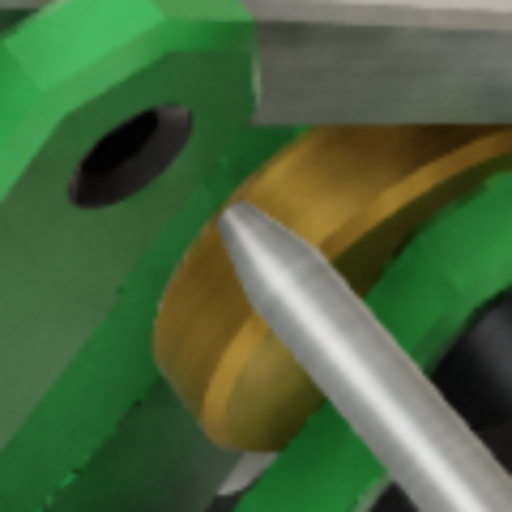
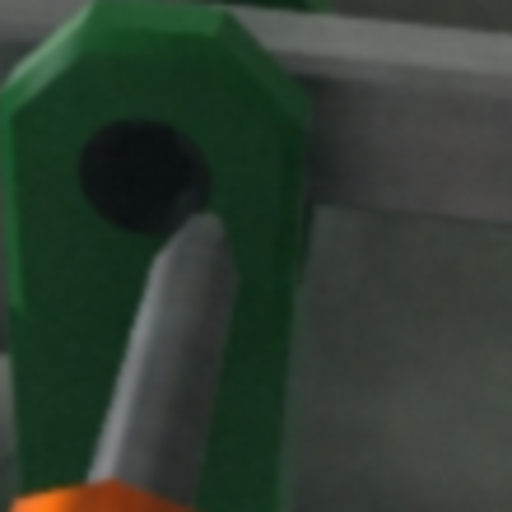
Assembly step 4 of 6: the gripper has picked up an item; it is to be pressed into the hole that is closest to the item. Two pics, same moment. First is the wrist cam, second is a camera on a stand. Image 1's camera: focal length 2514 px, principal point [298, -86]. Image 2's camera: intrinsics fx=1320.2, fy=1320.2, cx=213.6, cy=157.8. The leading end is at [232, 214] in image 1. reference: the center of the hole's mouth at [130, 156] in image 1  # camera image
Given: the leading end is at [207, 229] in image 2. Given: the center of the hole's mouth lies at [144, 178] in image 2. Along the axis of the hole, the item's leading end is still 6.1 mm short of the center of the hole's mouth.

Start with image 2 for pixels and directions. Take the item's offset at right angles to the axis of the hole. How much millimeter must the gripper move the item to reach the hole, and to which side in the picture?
5.7 mm to the left

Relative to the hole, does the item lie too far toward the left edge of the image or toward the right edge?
It lies too far toward the right edge.

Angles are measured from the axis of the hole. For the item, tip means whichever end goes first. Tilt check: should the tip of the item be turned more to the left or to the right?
right

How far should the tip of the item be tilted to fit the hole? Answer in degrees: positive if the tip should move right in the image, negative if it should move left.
+2°

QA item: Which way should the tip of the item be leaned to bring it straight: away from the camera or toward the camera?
The tip should be leaned 2° toward the camera.

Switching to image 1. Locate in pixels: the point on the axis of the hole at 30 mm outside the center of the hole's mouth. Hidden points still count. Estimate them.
[379, 486]

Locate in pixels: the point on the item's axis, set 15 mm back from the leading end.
[361, 369]

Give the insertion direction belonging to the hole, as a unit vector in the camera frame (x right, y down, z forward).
[-0.57, -0.67, 0.47]

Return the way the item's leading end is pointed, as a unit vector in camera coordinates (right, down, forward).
[-0.60, -0.66, 0.45]

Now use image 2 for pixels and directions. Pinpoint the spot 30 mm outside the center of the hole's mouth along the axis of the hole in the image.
[34, 445]

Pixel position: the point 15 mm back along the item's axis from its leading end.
[174, 357]

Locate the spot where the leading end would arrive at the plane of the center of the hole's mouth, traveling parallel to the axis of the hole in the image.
[220, 185]

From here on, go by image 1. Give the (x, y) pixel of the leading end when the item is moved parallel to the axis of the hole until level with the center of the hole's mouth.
[185, 153]

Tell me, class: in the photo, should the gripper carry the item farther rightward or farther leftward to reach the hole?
It should carry it farther leftward.

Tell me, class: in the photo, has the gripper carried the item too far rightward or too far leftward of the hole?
It has carried it too far rightward.
